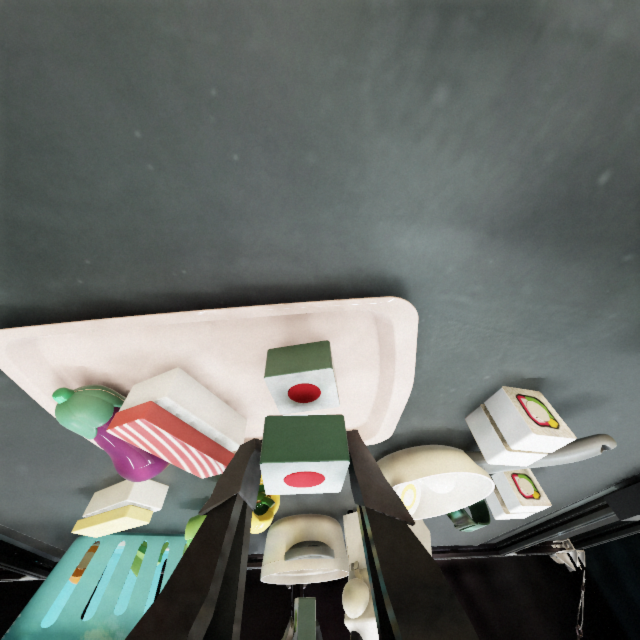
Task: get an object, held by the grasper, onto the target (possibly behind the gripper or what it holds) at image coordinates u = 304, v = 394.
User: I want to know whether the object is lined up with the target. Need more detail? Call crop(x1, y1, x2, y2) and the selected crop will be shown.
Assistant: crop(220, 320, 400, 500)
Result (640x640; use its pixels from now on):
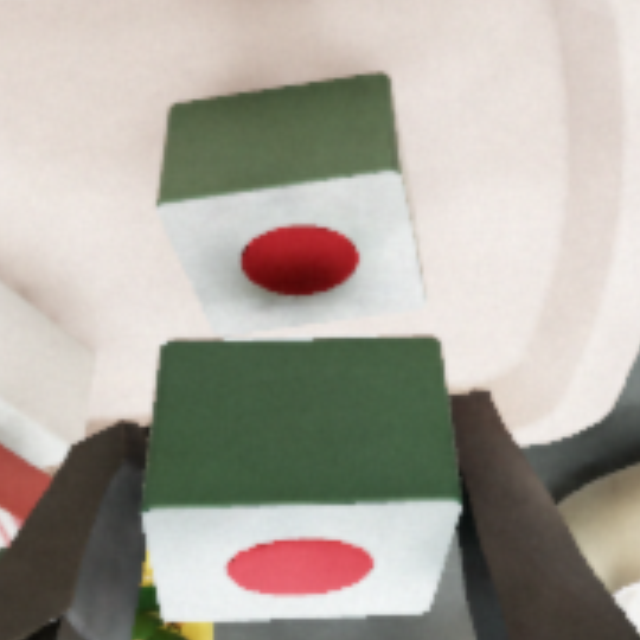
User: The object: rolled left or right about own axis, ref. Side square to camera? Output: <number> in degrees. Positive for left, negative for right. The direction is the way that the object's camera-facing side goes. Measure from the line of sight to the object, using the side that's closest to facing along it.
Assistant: -1
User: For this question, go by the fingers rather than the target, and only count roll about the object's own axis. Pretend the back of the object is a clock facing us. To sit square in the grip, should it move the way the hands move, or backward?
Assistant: It should move backward, 7°.
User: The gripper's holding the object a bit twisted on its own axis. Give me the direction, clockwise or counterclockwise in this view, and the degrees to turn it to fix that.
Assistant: Counterclockwise, 7°
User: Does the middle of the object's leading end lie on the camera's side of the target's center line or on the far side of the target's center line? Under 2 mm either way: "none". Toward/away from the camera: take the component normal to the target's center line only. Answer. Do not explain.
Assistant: far side
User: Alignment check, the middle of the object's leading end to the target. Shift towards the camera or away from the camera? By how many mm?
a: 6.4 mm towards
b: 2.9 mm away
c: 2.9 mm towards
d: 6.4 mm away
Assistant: c
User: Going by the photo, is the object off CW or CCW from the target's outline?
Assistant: It's off 12° CW.
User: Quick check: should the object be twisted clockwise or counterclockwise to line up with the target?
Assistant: counterclockwise
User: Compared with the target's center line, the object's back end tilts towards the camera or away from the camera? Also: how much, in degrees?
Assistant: 0°
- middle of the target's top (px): (300, 263)
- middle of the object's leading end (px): (299, 403)
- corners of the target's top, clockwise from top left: (150, 206), (402, 170), (429, 311), (214, 340)
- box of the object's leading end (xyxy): [158, 331, 443, 465]
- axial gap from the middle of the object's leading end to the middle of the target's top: 21.3 mm
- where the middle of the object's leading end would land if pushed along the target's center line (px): (297, 273)
